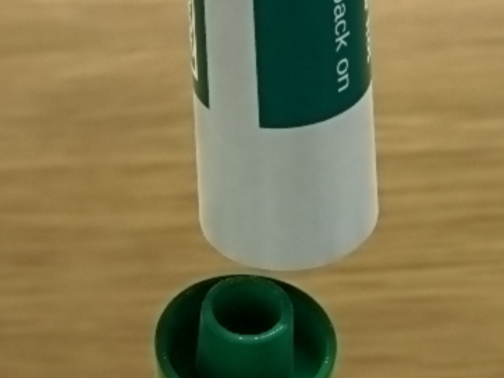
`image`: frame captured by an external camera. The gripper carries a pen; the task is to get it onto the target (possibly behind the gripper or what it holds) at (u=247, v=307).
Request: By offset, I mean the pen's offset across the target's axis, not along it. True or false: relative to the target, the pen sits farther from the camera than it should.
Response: True
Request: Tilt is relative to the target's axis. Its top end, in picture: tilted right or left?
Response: left
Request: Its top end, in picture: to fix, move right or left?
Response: right
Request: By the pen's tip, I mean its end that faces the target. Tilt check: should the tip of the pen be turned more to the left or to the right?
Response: left
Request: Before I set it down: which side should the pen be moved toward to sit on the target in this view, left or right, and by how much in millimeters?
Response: Left, 3.8 millimeters
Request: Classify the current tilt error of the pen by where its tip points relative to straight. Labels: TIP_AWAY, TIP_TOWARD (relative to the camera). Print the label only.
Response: TIP_TOWARD
